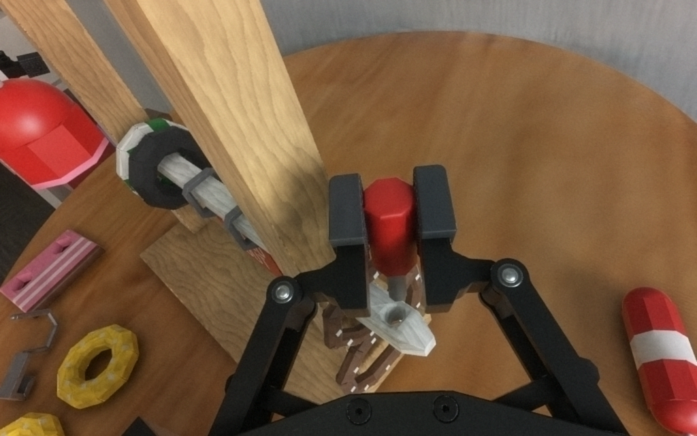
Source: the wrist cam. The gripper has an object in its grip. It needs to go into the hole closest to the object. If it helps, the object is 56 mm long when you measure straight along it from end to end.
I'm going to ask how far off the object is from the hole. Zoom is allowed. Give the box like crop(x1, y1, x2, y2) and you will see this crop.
crop(350, 250, 460, 360)
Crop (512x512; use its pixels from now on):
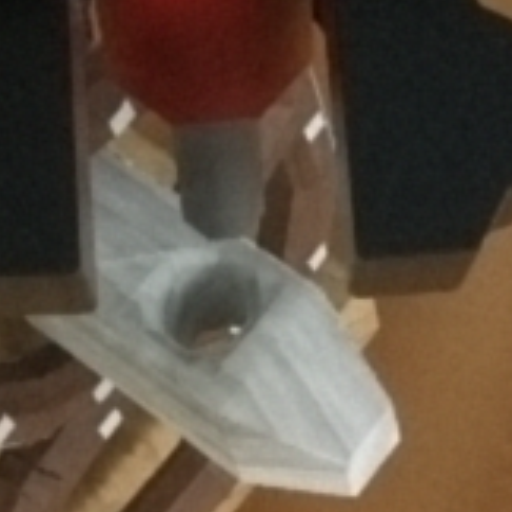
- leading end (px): (224, 225)
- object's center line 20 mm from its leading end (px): (211, 91)
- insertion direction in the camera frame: [0.25, 0.65, 0.72]
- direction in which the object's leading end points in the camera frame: [0.14, 0.60, 0.79]
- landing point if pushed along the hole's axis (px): (244, 292)
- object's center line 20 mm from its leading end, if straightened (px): (177, 74)
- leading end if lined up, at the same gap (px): (177, 234)
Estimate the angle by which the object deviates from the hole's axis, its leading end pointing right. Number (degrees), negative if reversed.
-5
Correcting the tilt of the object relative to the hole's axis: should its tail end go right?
no
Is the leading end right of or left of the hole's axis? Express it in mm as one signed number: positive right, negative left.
3.5
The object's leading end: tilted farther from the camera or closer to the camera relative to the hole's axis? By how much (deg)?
6 degrees farther
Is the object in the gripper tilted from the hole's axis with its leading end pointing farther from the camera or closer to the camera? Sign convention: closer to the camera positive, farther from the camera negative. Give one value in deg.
-6
